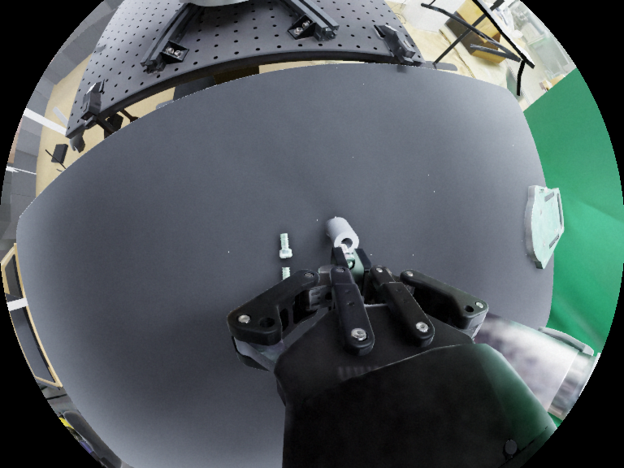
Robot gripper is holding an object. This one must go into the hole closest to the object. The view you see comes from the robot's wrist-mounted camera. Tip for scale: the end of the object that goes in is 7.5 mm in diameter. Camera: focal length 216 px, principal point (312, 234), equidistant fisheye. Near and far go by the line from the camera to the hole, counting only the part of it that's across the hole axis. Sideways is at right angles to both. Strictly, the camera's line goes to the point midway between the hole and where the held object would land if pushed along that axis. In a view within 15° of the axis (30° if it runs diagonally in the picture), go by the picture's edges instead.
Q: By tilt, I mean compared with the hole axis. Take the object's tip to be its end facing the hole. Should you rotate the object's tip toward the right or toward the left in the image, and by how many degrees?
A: Toward the left, 4°
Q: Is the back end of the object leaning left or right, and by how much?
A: Left, 4°
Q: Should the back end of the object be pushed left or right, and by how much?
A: Right, 4°
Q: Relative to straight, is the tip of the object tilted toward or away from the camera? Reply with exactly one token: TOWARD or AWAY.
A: TOWARD
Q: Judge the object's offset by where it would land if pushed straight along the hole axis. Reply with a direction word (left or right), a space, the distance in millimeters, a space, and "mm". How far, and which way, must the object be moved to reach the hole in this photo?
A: right 5 mm
